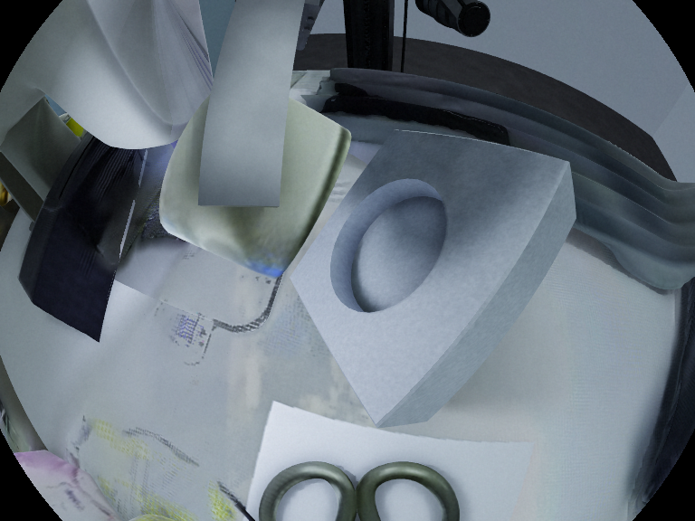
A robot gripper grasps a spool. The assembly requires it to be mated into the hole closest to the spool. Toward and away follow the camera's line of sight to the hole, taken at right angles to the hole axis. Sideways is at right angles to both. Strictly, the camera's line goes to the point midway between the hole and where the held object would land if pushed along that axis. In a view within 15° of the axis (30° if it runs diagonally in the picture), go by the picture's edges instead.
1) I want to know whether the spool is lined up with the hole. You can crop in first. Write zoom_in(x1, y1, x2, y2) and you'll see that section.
zoom_in(180, 100, 470, 390)
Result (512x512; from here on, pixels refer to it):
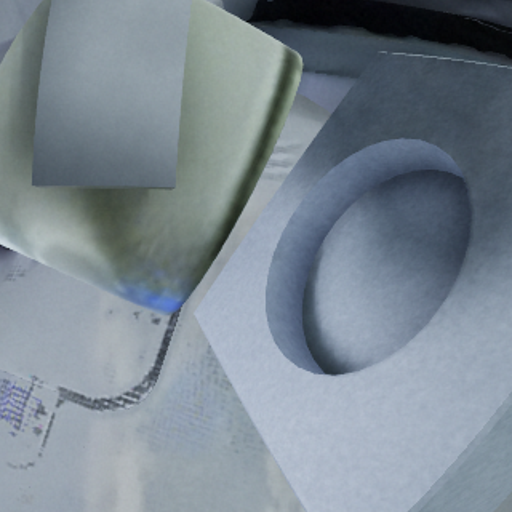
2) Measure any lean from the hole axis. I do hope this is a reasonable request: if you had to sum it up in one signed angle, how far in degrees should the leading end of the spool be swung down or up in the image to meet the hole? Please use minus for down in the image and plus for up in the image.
-6.3°
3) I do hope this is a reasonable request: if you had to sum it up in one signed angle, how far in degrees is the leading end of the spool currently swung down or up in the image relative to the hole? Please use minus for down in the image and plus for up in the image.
+6.3°
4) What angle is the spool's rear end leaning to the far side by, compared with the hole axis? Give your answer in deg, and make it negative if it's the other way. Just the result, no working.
+14.2
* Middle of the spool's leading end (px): (226, 181)
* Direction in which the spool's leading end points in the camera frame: [0.84, 0.39, 0.37]
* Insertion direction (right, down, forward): [0.70, 0.39, 0.60]
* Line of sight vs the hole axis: 49.6°
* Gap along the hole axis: 26.8 mm
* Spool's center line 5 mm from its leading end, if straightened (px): (199, 164)
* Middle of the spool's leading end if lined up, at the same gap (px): (237, 165)
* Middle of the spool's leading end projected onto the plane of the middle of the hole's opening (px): (345, 260)
